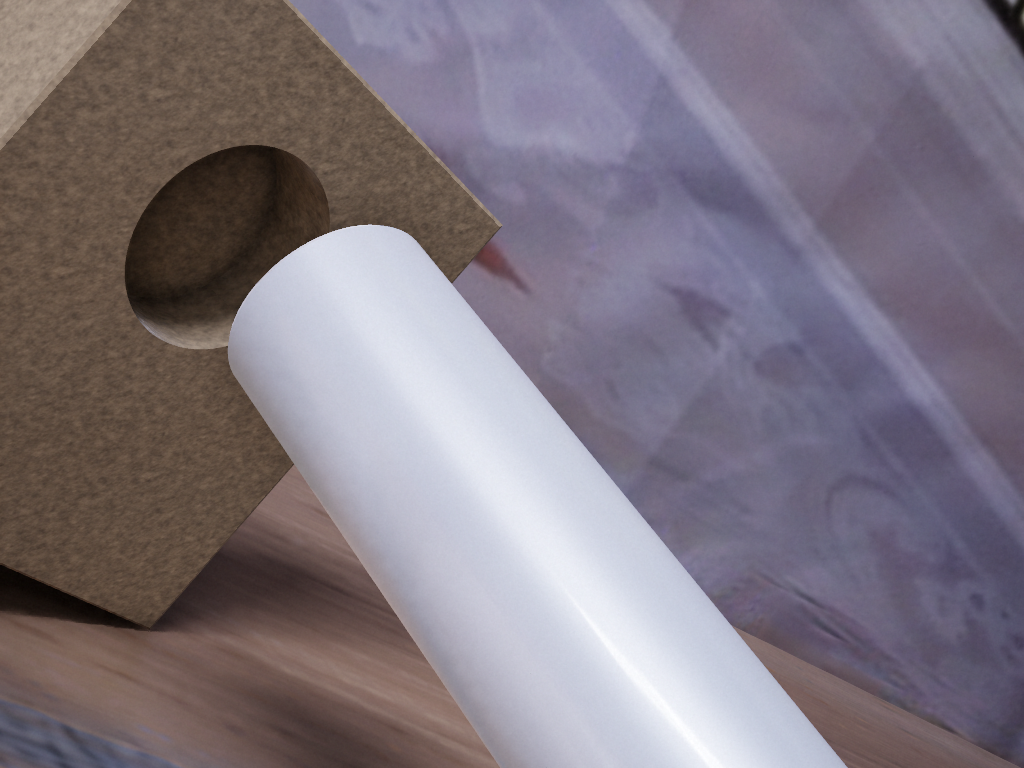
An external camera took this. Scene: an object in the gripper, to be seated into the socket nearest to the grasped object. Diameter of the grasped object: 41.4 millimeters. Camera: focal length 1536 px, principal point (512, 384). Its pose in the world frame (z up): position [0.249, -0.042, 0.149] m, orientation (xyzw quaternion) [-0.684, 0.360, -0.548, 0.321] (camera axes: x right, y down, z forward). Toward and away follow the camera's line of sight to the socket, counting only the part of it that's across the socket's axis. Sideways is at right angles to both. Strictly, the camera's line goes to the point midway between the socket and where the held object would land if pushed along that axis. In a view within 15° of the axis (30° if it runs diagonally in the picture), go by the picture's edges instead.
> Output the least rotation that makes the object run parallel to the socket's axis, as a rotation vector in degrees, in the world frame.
[-8, 6, -5]
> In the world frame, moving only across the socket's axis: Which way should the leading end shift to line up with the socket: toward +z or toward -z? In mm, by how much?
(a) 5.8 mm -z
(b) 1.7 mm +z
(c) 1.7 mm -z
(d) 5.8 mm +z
c
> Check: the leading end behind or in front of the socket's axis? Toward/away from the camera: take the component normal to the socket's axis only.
behind
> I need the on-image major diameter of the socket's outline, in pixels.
229 px
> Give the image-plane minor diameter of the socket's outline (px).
175 px
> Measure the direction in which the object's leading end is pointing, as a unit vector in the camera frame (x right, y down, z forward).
[-0.55, -0.68, 0.50]
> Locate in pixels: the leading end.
(325, 307)
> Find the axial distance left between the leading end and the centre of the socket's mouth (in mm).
21.1 mm
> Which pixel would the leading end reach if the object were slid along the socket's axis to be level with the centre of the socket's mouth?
(268, 254)
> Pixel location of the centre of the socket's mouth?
(231, 250)
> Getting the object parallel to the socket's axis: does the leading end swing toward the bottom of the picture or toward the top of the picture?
down
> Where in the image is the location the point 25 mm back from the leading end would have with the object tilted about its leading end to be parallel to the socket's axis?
(400, 377)
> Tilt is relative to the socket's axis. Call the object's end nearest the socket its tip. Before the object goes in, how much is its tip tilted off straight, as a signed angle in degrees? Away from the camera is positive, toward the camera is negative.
-9°
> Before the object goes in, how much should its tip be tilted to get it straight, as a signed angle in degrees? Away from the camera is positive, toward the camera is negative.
+9°
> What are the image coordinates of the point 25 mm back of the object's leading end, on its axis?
(394, 400)
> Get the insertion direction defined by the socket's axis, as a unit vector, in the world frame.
[0.59, 0.81, 0.00]
